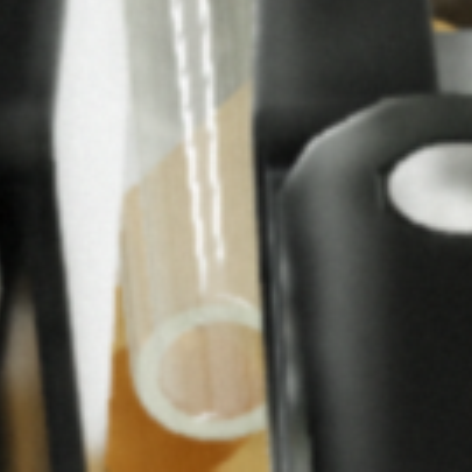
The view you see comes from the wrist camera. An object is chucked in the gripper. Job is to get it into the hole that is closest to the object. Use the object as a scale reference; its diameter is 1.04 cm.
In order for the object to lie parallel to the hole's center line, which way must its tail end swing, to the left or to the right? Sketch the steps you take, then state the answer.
Leading end at (219, 371)
20 mm back along its center line: (200, 126)
If it were straight, that would be at (169, 130)
The difference has a component of 31.1 px to the right
At about 18.48 px/mm, that's 31.1 / 18.48 = 1.7 mm
Its tail end leans asin(1.7 / 20) = 5° that way, so its leading end points to the left
Answer: left
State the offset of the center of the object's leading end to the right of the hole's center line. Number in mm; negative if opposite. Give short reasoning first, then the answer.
Leading end at (219, 371), hole at (171, 403)
Gap along the axis ≈ 2.2 mm
Pushed straight in, it lands at (225, 396)
Its miss has a component of 54.0 px to the right
Scale that way ≈ 16.72 px/mm
Offset = 54.0 / 16.72 = 3.2 mm
Answer: 3.2
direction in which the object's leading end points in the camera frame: [0.03, 0.82, 0.57]
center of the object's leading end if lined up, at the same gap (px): (165, 379)
